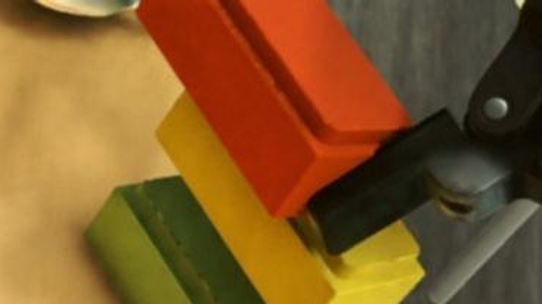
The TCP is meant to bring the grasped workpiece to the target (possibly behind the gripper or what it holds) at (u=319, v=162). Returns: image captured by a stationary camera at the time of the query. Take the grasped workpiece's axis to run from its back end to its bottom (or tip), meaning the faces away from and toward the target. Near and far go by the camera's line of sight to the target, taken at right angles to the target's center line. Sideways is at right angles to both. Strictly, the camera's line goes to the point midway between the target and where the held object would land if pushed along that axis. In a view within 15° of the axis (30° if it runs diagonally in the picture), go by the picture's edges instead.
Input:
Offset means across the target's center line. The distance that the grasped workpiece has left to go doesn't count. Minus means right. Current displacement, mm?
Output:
19.2 mm

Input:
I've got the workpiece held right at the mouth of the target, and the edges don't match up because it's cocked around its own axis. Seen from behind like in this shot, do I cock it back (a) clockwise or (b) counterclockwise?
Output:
b

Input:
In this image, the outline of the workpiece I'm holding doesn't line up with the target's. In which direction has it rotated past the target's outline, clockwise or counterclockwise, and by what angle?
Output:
Clockwise, 5°.

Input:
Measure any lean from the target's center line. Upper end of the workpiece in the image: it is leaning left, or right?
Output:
left

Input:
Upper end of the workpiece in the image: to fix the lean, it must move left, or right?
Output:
right

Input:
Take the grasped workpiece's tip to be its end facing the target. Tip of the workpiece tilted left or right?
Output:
Right

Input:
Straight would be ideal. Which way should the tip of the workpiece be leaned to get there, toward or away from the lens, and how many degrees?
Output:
Away from the lens, 2°

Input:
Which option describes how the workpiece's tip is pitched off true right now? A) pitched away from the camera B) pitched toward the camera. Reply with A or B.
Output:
B
